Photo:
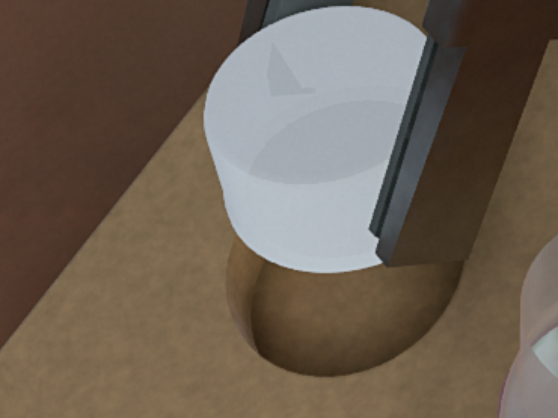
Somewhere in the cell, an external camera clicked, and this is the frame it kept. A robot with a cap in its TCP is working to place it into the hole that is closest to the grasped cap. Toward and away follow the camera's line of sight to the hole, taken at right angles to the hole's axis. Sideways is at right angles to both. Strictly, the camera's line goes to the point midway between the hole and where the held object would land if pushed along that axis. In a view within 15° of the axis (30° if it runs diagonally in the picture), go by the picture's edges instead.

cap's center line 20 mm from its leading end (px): [322, 93]
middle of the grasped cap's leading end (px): [348, 178]
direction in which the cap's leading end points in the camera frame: [0.21, 0.64, 0.73]

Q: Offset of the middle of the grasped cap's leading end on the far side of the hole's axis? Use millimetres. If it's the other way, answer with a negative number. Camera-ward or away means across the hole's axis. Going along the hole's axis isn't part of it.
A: 5.9

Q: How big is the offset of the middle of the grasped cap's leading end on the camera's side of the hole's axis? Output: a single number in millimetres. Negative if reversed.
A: -5.9
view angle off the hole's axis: 33°
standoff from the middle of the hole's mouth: 10.4 mm
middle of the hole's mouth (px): [344, 262]
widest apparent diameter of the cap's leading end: 251 px
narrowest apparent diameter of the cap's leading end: 178 px

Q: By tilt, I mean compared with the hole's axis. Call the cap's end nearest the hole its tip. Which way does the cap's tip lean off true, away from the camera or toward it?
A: Toward

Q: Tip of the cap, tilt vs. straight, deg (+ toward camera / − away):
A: 9°
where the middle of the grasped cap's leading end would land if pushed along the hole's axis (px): [369, 207]
